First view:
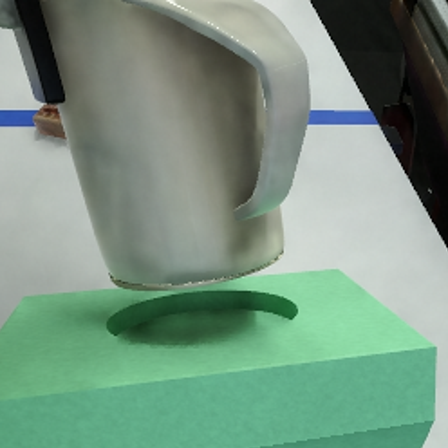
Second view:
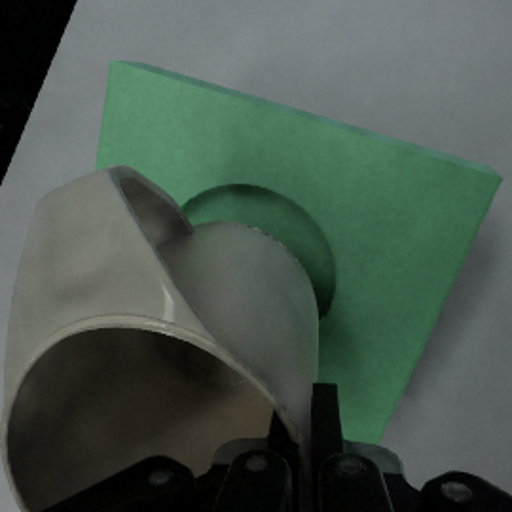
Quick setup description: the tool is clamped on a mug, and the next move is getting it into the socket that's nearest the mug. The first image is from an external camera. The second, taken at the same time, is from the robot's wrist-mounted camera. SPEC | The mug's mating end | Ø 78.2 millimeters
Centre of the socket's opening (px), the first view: (204, 313)
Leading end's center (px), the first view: (199, 262)
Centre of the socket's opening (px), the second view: (243, 275)
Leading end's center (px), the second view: (225, 307)
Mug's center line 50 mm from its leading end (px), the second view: (196, 366)
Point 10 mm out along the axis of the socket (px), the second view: (237, 282)
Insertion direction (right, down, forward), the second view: [0.26, -0.33, 0.91]
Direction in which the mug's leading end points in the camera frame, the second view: [0.15, -0.33, 0.93]
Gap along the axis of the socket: 21 mm
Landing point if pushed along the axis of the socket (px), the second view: (238, 289)
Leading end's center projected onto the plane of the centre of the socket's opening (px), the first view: (204, 309)
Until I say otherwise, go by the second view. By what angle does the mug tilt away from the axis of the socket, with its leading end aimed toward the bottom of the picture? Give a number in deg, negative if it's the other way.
1
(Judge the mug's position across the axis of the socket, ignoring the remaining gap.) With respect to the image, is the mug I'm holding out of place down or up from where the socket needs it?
down
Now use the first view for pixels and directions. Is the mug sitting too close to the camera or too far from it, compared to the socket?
Too far
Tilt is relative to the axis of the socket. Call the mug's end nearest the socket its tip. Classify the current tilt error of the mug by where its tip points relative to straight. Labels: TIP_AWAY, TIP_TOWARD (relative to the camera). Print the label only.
TIP_AWAY
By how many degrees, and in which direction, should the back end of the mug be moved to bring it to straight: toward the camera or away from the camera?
2°, away from the camera
